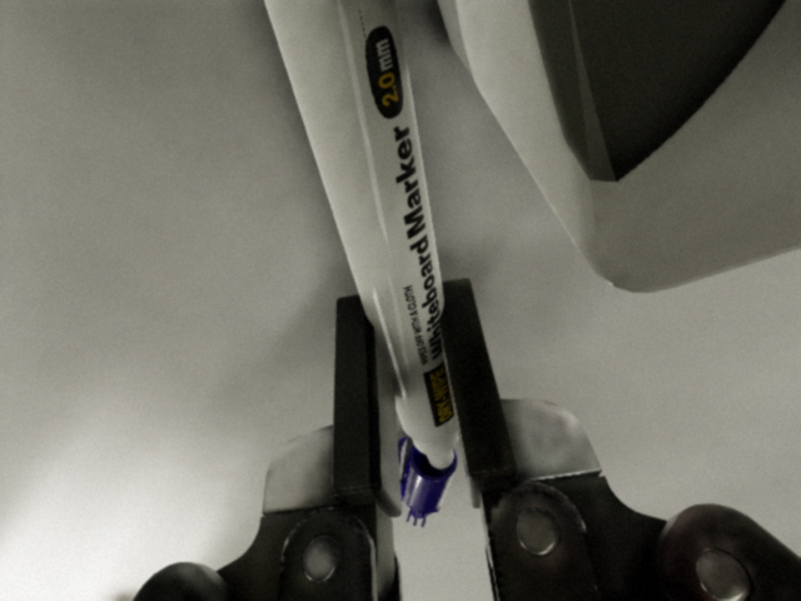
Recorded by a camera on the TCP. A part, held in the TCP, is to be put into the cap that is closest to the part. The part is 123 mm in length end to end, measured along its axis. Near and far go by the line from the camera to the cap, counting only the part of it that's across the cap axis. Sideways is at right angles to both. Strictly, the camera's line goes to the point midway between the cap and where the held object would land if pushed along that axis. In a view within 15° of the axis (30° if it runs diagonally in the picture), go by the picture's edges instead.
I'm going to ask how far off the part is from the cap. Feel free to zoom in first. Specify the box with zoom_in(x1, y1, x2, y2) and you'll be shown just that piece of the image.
zoom_in(330, 410, 520, 600)
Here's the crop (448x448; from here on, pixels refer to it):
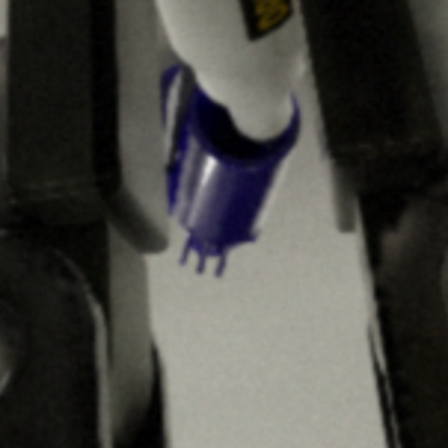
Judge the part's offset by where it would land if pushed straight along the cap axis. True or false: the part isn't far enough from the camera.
True
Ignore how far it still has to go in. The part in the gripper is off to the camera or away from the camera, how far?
To the camera, 6.8 mm.
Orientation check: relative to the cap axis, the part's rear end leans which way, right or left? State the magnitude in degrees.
15° left
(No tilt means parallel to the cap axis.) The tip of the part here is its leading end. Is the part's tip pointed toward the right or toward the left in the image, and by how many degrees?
Toward the right, 15°
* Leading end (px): (269, 140)
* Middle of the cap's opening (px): (244, 112)
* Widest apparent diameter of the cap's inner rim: 100 px
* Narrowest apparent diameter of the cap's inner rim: 88 px
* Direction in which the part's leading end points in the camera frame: [0.18, 0.73, 0.65]
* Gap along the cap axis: 8.4 mm
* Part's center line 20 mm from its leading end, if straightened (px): (298, 55)
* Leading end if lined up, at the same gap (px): (254, 80)
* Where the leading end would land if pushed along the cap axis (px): (258, 170)
